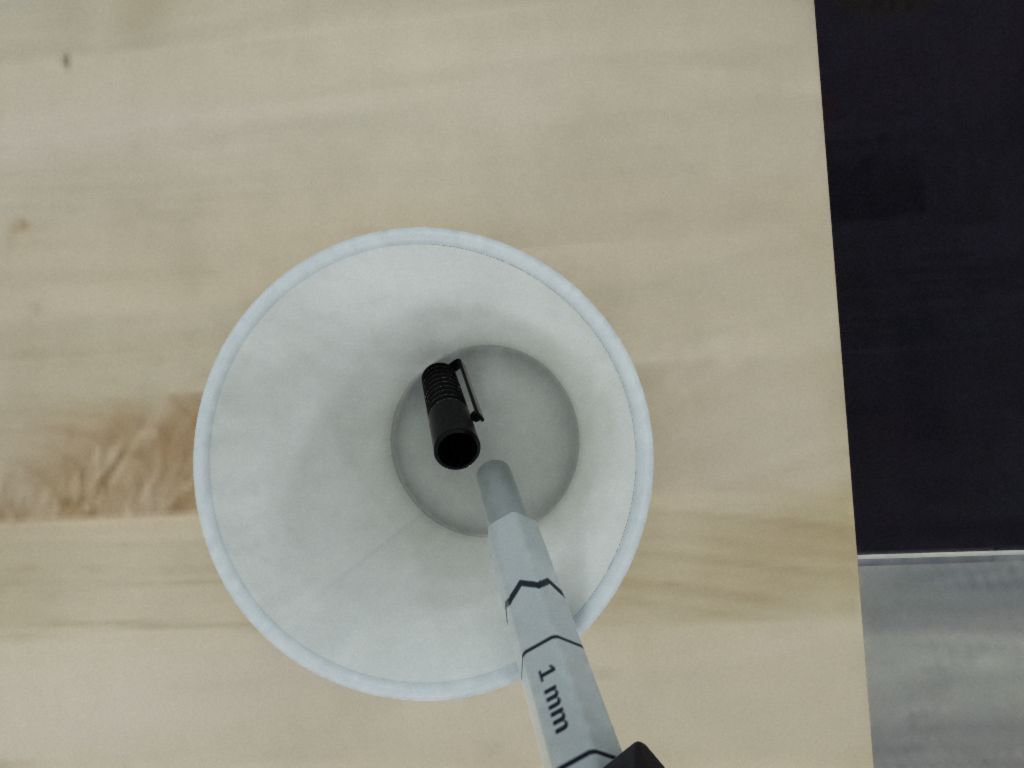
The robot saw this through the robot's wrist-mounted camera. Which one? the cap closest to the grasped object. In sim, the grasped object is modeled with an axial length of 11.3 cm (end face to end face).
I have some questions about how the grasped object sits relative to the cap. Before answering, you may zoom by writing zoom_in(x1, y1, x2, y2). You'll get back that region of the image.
zoom_in(410, 370, 600, 560)
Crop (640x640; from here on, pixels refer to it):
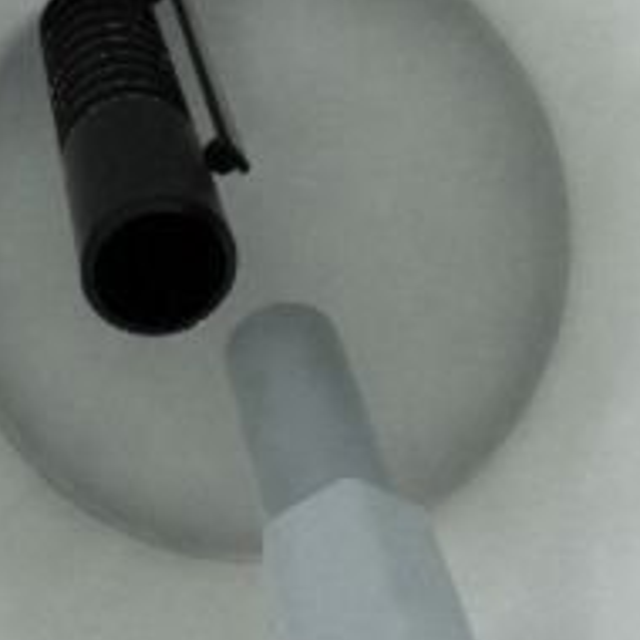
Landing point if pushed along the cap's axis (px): [253, 265]
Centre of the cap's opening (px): [160, 269]
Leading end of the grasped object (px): [283, 356]

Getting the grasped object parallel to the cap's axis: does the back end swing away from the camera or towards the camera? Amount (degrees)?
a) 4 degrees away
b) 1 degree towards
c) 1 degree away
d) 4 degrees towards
a

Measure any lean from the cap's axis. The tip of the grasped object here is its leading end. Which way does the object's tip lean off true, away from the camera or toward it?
Away
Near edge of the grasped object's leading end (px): [268, 304]
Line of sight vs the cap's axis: 31 degrees
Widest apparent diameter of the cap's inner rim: 134 px
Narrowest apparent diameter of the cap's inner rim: 114 px
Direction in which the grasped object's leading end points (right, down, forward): [-0.17, -0.35, 0.92]
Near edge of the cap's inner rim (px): [143, 213]
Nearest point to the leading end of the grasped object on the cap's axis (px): [184, 362]
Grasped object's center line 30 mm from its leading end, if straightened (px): [367, 614]
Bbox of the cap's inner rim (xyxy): [93, 210, 226, 327]

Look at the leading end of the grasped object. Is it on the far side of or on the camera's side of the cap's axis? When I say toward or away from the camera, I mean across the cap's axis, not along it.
Far side

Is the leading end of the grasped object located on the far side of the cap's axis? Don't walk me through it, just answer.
Yes
